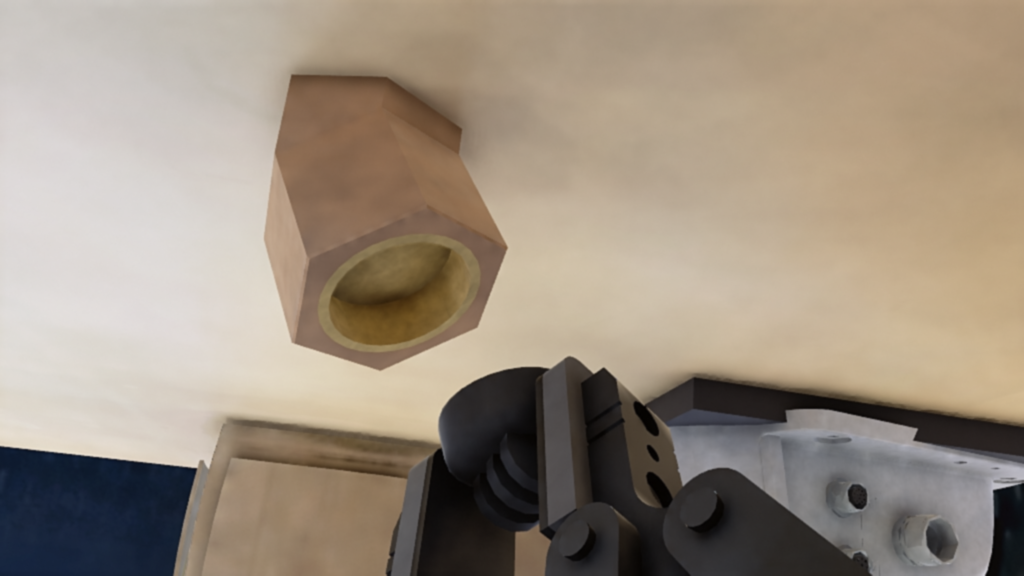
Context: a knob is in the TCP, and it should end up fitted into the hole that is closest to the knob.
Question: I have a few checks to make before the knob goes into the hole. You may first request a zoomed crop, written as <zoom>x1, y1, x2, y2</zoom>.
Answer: <zoom>240, 36, 780, 576</zoom>
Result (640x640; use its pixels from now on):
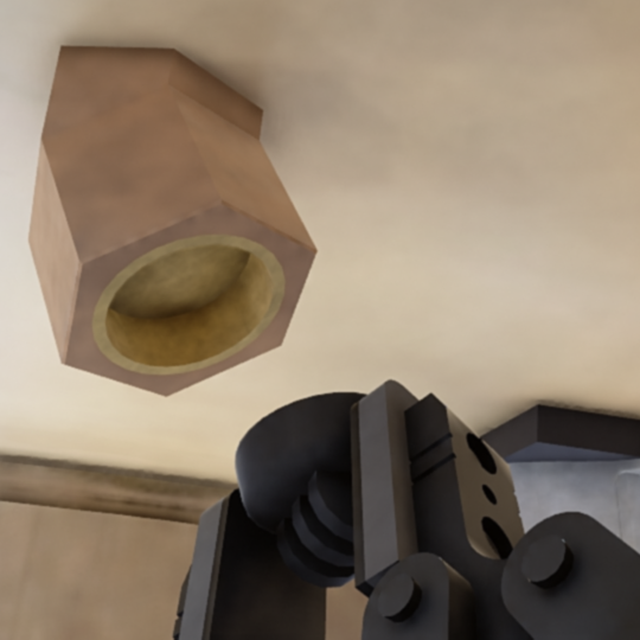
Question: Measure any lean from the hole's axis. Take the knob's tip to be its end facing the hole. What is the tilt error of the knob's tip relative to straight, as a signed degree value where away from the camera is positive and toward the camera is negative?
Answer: +2°
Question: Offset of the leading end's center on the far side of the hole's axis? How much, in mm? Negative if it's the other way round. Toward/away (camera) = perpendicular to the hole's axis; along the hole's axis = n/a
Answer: -0.3
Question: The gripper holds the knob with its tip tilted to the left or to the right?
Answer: The tip is tilted to the right.
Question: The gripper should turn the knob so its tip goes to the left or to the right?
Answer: So the tip goes to the left.
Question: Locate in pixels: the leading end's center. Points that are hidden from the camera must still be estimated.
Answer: [317, 442]
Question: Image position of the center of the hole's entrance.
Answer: [191, 308]
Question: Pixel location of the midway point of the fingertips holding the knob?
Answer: [337, 510]
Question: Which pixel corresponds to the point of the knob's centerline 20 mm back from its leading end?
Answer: [350, 556]
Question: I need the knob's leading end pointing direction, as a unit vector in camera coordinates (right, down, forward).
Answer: [-0.24, -0.73, 0.64]
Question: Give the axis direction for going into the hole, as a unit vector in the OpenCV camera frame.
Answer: [-0.36, -0.70, 0.61]
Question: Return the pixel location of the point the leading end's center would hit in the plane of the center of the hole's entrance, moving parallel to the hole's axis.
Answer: [246, 284]
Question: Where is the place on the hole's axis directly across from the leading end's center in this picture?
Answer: [255, 471]
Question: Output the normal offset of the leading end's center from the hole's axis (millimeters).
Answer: 10.7 mm
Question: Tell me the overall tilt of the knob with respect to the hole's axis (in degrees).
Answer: 7°
